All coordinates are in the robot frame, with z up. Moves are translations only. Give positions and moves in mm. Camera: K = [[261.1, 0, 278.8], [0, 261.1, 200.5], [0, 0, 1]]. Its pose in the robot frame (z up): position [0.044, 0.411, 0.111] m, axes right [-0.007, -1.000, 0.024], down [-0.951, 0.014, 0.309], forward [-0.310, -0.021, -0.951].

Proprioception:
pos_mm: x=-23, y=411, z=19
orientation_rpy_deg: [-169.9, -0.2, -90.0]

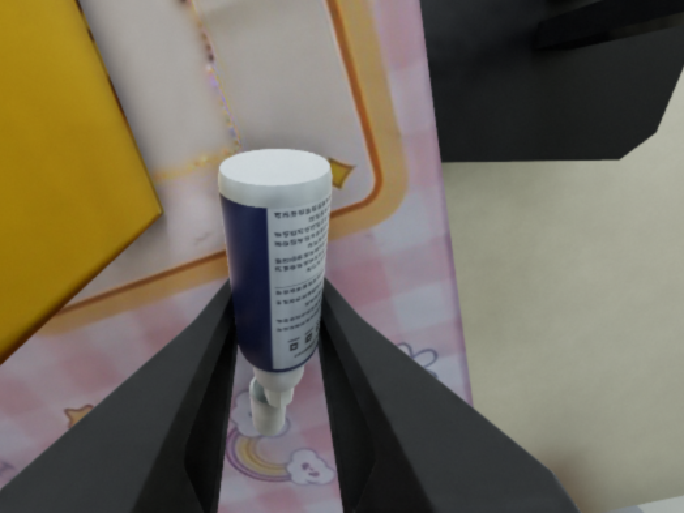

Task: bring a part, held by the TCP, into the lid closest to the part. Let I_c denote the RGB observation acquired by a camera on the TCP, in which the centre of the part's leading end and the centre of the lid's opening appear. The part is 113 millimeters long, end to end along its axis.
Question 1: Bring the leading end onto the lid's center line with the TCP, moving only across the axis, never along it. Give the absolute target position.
x=-23, y=416, z=13
